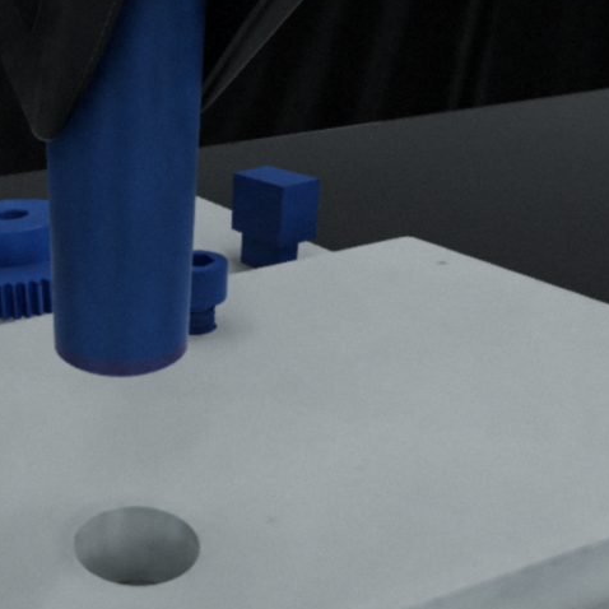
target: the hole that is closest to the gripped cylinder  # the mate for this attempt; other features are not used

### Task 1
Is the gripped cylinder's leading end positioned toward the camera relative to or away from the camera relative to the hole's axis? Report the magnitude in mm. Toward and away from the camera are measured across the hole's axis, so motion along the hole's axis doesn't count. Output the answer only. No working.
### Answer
Away, 1.7 mm

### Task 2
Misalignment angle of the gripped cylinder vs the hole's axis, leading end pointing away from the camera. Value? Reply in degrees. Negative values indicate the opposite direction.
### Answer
+4

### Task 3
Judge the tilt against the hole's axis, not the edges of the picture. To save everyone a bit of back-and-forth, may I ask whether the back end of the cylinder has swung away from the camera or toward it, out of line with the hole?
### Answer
Toward

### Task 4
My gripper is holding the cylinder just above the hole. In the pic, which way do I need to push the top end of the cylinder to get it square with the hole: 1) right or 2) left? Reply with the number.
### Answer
2

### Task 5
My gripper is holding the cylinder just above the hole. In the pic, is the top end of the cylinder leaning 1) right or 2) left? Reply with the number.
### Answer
1

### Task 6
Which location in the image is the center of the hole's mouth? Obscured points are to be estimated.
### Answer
[135, 542]

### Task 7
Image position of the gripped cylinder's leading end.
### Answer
[120, 345]

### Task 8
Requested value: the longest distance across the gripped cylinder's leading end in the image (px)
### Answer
133 px

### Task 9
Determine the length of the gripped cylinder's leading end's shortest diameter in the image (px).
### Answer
63 px

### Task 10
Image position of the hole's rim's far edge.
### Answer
[134, 505]

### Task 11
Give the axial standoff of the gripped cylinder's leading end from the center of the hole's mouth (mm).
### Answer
29.0 mm

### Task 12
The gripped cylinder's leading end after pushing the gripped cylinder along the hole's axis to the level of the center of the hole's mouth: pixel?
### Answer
[126, 534]
